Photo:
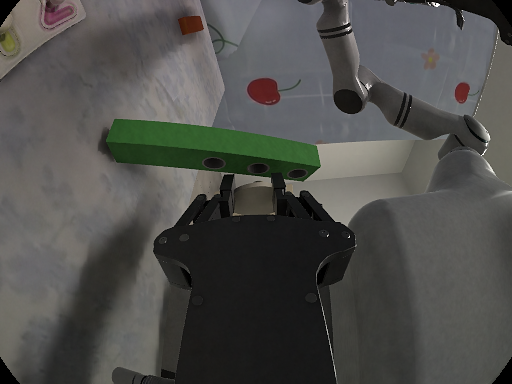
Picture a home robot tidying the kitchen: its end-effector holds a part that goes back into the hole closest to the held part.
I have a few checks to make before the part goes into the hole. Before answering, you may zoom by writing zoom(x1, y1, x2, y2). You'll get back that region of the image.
zoom(200, 120, 300, 220)
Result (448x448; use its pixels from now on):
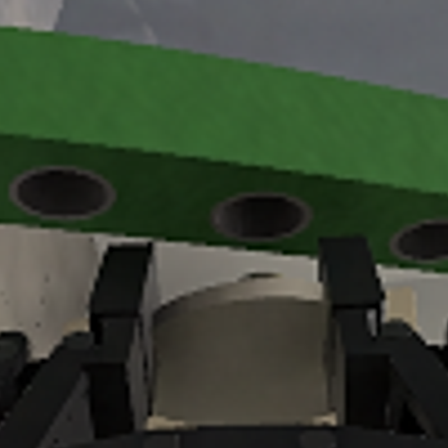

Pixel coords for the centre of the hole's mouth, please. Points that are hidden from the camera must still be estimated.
(260, 217)

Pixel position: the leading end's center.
(262, 282)

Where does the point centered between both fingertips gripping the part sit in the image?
(237, 297)

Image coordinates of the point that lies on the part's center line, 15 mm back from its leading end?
(266, 363)

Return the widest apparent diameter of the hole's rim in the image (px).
88 px

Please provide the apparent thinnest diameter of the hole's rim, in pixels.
42 px

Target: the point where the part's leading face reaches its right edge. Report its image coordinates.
(294, 280)

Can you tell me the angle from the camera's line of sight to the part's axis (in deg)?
59 degrees

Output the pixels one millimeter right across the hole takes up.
5.9

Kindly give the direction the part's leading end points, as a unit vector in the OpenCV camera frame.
[-0.03, -0.88, 0.47]

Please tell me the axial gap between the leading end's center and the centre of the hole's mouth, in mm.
12.1 mm

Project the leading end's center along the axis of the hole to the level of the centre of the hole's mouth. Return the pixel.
(259, 218)
